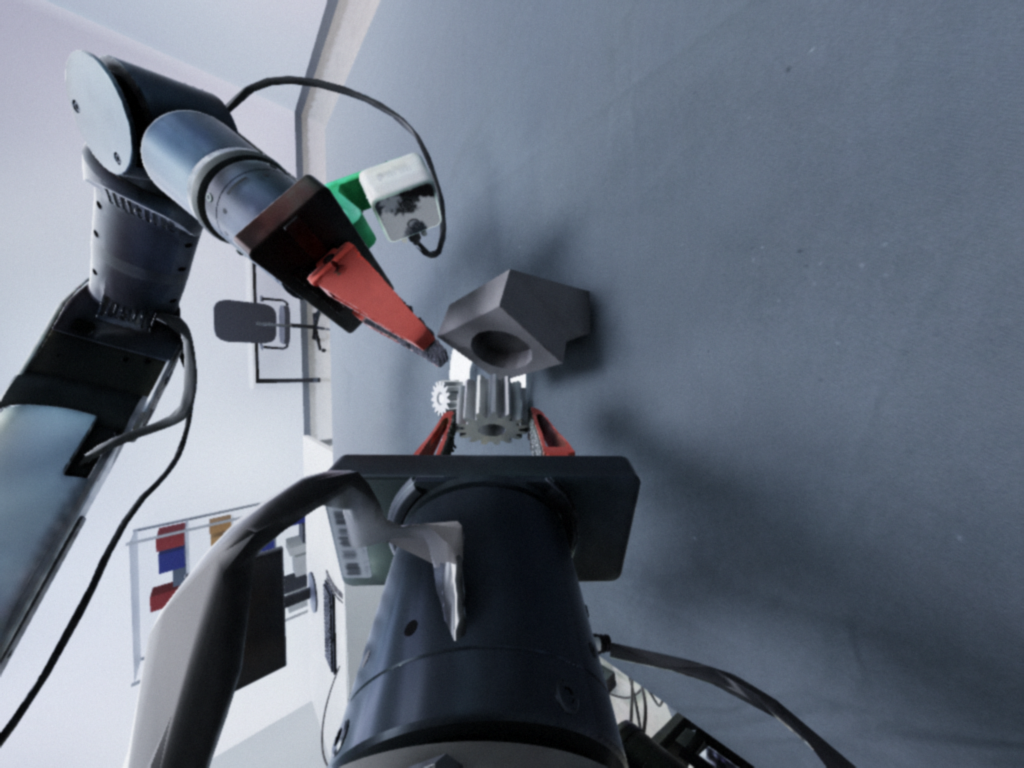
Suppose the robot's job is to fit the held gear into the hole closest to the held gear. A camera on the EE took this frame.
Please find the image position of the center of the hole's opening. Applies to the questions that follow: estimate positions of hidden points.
x=501, y=351
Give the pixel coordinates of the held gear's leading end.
x=492, y=393
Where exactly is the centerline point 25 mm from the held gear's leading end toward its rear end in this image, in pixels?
x=491, y=430
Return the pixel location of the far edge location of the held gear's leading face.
x=488, y=409
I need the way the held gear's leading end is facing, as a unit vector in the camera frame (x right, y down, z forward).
[-0.02, -0.83, 0.55]
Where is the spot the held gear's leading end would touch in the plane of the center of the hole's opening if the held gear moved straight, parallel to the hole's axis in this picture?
x=506, y=340
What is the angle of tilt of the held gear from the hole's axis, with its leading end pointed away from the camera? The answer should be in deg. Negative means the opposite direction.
6.2
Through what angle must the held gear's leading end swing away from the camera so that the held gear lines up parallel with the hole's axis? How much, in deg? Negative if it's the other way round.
-6.2
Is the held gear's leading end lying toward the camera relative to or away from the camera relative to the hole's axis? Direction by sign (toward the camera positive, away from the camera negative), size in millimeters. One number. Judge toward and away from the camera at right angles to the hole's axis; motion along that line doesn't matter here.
14
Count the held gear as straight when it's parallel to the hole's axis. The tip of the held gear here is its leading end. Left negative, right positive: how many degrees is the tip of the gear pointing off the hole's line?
-11.9°
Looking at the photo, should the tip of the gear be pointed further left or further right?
It should be pointed further right.
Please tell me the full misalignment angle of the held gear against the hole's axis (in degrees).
13.4 deg
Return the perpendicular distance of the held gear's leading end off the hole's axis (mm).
14 mm
